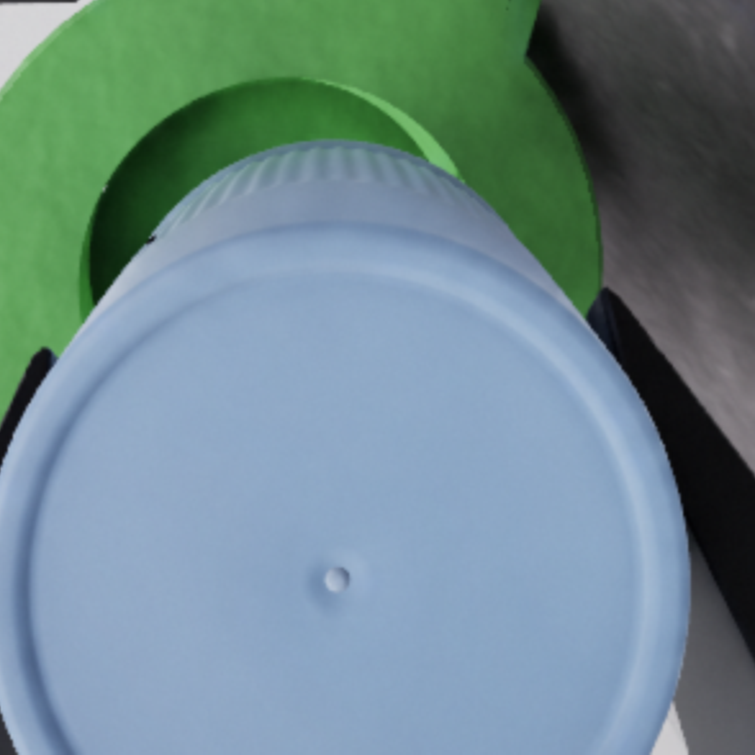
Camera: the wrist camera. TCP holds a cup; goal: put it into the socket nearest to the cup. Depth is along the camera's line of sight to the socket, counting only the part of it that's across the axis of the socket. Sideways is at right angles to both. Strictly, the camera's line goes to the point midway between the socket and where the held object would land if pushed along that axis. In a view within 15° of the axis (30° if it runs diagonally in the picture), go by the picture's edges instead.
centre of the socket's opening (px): (289, 282)
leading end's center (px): (333, 359)
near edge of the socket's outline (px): (191, 101)
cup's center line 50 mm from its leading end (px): (335, 418)
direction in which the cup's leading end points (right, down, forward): [-0.02, 0.07, 1.00]

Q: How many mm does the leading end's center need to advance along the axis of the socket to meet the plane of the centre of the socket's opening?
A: Can't tell exactly from nearly end-on: about 21 to 44 mm. A look from the side would settle it.
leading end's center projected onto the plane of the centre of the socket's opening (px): (312, 320)
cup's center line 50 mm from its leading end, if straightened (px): (392, 466)

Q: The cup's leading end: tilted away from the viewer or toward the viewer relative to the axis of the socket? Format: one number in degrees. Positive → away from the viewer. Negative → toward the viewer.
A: 11.1

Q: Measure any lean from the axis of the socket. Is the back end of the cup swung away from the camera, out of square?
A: No

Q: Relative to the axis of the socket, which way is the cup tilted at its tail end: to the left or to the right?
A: left

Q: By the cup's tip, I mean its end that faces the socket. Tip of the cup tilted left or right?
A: Right

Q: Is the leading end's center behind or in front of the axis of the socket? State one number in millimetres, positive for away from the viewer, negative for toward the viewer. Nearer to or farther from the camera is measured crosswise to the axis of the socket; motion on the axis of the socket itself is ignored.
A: 9.8

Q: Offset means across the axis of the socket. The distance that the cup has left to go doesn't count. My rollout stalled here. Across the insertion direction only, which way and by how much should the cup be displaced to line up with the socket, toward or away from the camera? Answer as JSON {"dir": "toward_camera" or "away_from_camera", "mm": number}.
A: {"dir": "toward_camera", "mm": 9.8}
